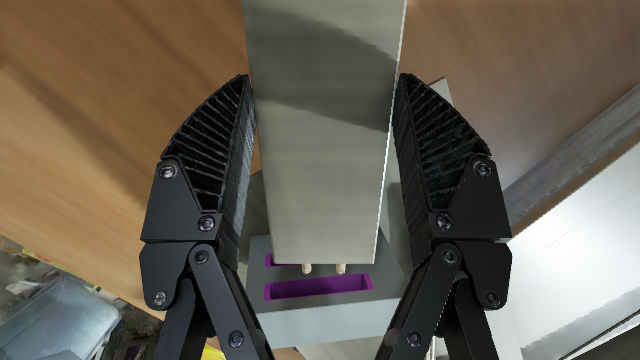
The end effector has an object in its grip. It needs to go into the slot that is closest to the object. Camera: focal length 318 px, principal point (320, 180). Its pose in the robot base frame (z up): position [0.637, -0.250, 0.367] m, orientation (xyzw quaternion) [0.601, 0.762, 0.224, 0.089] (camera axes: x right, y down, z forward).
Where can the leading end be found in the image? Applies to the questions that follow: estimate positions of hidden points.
(323, 270)
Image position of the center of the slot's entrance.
(318, 286)
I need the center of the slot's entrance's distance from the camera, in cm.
22.4 cm
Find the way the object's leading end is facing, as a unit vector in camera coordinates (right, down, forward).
[0.01, 0.84, 0.55]
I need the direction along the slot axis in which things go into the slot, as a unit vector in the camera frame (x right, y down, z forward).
[0.01, 0.89, 0.45]
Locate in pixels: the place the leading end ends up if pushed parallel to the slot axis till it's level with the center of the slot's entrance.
(323, 285)
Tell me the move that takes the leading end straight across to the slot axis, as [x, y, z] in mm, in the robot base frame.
[0.9, -3.2, -0.2]
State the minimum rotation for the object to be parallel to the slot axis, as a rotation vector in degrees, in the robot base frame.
[2, -6, -1]
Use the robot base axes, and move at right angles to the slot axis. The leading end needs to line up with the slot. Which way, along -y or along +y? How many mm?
3.2 mm -y
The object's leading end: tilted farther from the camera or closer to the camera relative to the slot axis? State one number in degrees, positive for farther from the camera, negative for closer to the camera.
6
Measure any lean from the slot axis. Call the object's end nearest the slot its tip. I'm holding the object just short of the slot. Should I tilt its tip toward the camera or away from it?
Toward the camera.
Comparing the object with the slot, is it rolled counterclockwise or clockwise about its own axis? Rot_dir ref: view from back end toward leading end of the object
clockwise
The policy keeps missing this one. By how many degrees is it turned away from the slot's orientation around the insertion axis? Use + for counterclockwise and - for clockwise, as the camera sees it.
-8°
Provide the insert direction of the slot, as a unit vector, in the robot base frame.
[0.96, 0.27, 0.00]
